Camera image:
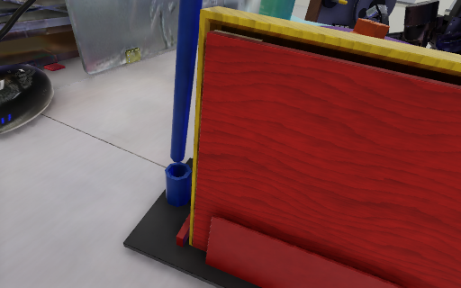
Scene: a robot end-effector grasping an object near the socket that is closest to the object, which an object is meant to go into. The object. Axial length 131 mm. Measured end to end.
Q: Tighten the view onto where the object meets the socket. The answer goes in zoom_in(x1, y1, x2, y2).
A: zoom_in(130, 120, 230, 220)
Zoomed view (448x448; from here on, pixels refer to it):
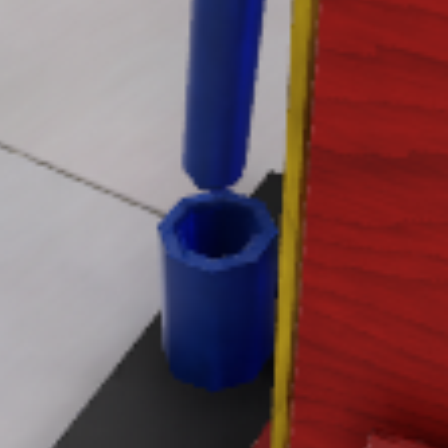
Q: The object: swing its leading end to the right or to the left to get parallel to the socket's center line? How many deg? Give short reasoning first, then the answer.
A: Leading end at x=213, y=177
20 mm back along its center line: x=222, y=75
If it were straight, that would be at x=212, y=69
The difference has a component of 9.9 px to the right
At about 7.39 px/mm, that's 9.9 / 7.39 = 1.3 mm
Its upper end leans asin(1.3 / 20) = 4° that way, so its leading end points to the left
Answer: Right, 4 degrees
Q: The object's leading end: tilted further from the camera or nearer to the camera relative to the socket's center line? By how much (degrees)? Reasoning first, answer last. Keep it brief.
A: If it were straight, the object would be seen about 48° from end-on
It's seen about 45° from end-on
Its upper end leans 48 - 45 = 3° nearer to the camera, so its leading end points further from the camera
Answer: Further, 3 degrees
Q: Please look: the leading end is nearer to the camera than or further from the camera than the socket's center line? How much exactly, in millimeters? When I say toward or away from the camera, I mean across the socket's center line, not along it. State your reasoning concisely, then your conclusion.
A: Leading end at x=213, y=177, socket at x=218, y=227
Gap along the axis ≈ 14.5 mm
Pushed straight in, it lands at x=213, y=245
Its miss has a component of 17.1 px nearer to the camera
Scale that way ≈ 4.41 px/mm
Offset = 17.1 / 4.41 = 3.9 mm
Answer: Nearer, 3.9 mm
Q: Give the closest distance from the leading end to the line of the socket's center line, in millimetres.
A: 3.9 mm
